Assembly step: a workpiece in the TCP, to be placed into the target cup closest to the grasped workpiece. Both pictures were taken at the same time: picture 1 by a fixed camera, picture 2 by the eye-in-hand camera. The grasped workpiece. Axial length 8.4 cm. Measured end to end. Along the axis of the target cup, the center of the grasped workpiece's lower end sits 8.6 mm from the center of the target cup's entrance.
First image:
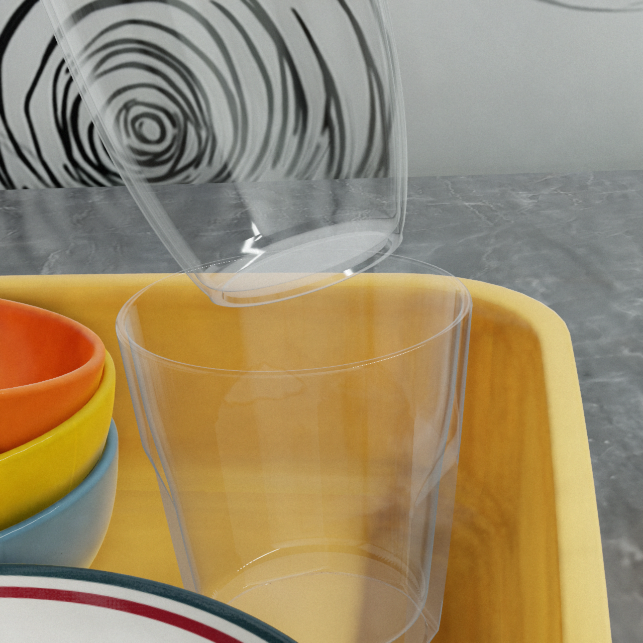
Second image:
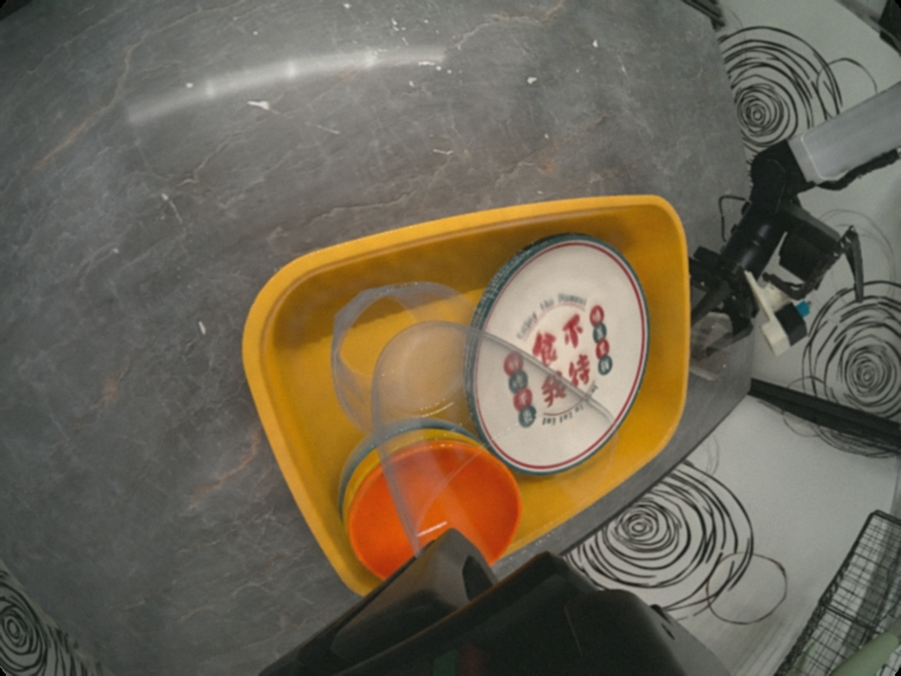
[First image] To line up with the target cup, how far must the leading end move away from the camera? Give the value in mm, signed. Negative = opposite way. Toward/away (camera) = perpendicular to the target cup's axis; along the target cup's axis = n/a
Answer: +0.1

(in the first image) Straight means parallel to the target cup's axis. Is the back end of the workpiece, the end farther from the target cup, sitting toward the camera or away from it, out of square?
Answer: Away from it

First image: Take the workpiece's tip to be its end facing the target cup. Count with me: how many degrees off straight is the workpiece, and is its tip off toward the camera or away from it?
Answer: 5 degrees, toward the camera.

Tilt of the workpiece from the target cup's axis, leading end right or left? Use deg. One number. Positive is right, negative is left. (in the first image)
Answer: +14
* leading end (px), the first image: [306, 268]
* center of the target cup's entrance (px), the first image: [293, 304]
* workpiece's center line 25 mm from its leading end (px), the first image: [273, 166]
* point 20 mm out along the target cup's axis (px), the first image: [287, 222]
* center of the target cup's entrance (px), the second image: [419, 369]
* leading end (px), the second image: [423, 367]
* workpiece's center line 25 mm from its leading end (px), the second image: [446, 398]
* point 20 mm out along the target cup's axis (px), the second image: [436, 381]
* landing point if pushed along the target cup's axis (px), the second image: [417, 362]
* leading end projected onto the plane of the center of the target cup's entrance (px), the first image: [308, 303]

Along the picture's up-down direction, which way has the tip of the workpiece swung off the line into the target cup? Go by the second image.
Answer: Upward

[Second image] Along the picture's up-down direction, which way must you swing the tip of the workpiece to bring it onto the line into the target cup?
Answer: Downward
